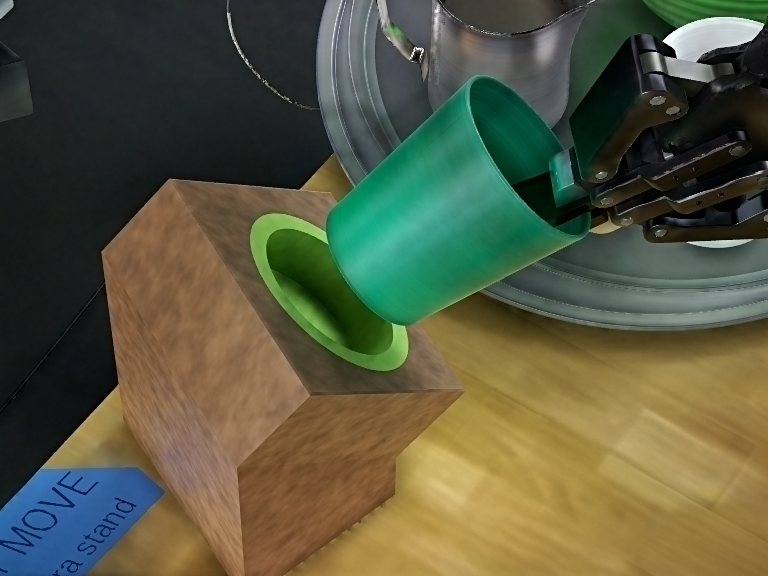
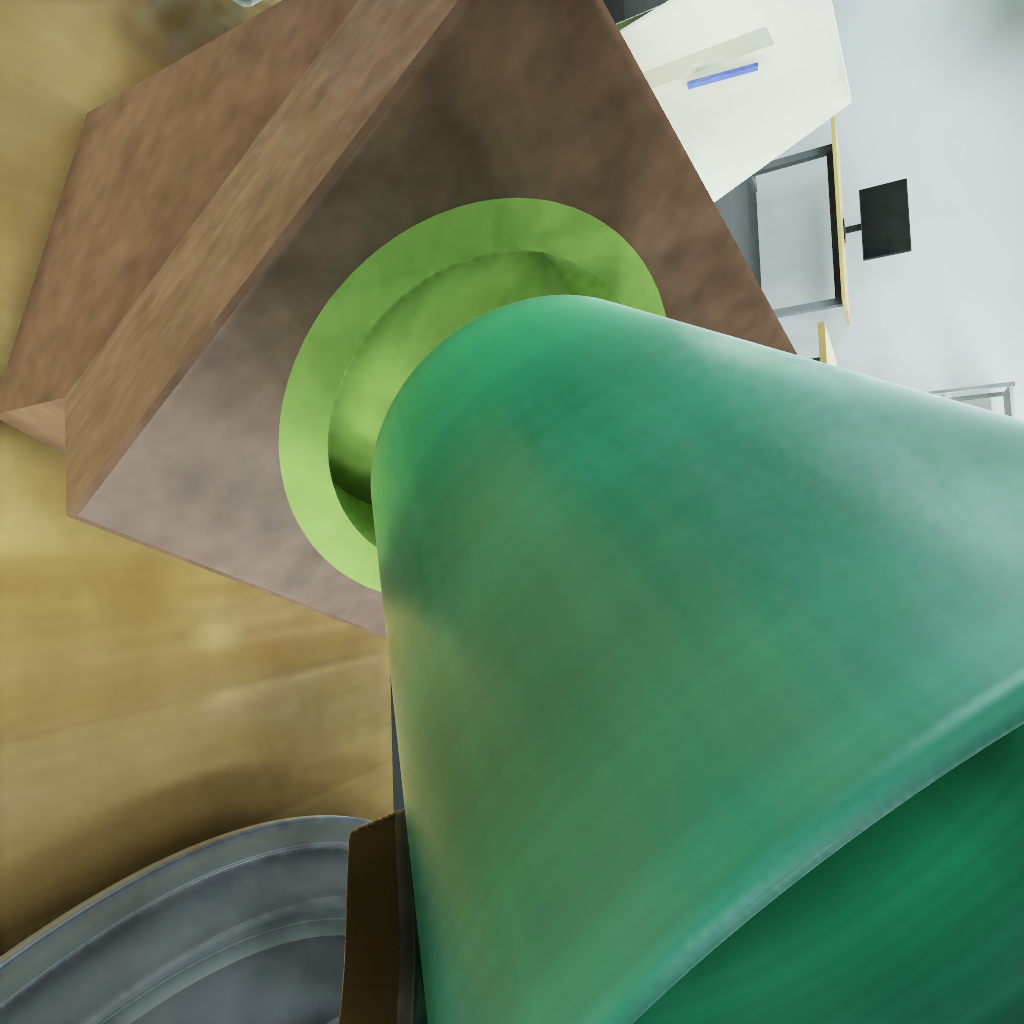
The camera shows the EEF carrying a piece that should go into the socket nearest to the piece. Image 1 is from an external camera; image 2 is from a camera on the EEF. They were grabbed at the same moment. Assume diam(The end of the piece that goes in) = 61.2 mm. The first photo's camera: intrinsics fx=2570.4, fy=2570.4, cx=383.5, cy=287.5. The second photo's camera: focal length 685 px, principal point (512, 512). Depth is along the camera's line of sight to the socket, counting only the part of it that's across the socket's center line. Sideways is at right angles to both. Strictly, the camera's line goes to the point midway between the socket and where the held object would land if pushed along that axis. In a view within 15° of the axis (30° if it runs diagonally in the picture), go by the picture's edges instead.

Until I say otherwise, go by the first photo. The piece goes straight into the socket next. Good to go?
No. Swing the piece's rear end 9.1° left, pivoting on its leading end. Shift the piece 4.8 mm left and 3.0 mm away from the camera. Then push it straight in.
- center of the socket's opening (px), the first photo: (330, 291)
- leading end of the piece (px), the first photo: (370, 267)
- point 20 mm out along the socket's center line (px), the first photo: (362, 259)
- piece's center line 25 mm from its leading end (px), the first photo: (417, 234)
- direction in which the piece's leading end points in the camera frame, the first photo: [-0.75, 0.52, 0.41]
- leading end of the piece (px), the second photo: (538, 463)
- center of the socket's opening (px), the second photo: (498, 428)
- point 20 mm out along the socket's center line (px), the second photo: (551, 478)
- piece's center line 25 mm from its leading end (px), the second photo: (606, 545)
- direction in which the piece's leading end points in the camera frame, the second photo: [-0.34, -0.50, 0.80]
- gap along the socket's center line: 21.2 mm
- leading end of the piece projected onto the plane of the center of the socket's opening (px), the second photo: (482, 411)
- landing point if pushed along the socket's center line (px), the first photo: (336, 301)
